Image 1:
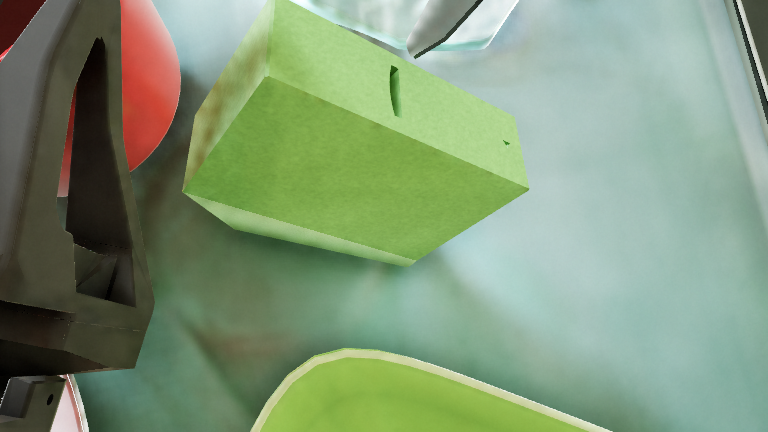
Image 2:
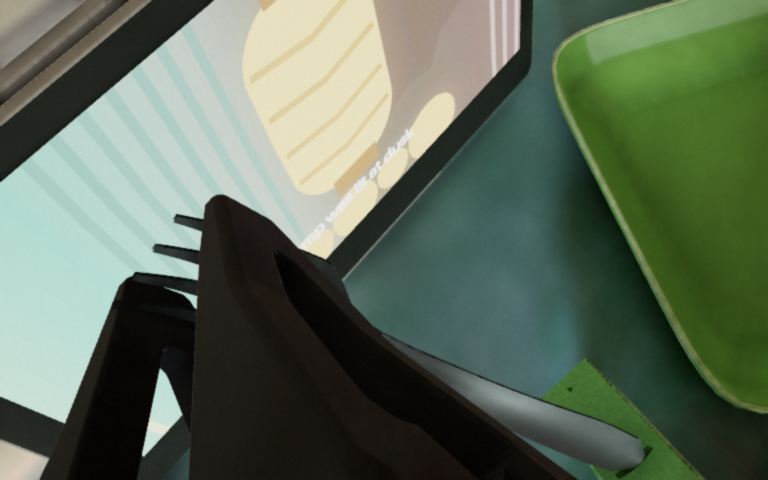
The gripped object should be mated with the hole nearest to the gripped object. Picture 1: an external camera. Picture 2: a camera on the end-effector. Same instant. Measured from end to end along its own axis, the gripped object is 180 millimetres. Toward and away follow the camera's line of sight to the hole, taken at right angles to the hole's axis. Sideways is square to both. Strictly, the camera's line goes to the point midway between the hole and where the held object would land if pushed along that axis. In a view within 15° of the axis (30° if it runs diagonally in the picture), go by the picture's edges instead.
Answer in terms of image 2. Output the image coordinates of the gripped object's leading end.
(638, 461)
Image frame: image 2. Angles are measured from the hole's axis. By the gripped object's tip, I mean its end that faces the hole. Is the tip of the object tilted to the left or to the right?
The tip is tilted to the right.
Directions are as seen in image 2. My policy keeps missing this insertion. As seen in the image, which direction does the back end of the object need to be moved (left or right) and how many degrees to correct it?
Right, 8.6 degrees
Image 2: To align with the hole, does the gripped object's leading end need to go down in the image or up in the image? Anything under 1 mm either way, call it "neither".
Up
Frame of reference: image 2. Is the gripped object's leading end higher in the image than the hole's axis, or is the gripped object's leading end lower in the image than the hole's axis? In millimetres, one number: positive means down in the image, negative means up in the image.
4
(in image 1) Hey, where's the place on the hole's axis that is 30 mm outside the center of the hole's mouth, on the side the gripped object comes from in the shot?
(485, 0)
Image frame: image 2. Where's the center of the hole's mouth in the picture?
(634, 462)
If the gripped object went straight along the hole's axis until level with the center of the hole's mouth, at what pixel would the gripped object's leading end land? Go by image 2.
(652, 472)
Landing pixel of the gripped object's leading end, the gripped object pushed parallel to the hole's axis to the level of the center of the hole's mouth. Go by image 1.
(373, 87)
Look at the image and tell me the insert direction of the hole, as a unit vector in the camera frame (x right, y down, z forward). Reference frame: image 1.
[-0.58, 0.44, 0.68]
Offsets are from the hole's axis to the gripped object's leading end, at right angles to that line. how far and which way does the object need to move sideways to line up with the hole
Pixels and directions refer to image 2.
5 mm left
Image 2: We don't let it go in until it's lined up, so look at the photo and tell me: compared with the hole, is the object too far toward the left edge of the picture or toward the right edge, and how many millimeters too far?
Toward the right edge, 5 mm
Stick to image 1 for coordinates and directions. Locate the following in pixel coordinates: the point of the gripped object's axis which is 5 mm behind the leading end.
(425, 31)
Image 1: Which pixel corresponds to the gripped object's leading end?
(409, 49)
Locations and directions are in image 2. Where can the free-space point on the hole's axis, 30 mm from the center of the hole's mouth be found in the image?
(601, 436)
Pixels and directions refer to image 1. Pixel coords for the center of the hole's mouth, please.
(395, 90)
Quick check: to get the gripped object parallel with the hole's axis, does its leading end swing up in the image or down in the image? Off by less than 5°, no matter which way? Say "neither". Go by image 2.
neither
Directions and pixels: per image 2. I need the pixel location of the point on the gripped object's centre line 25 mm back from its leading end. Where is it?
(599, 444)
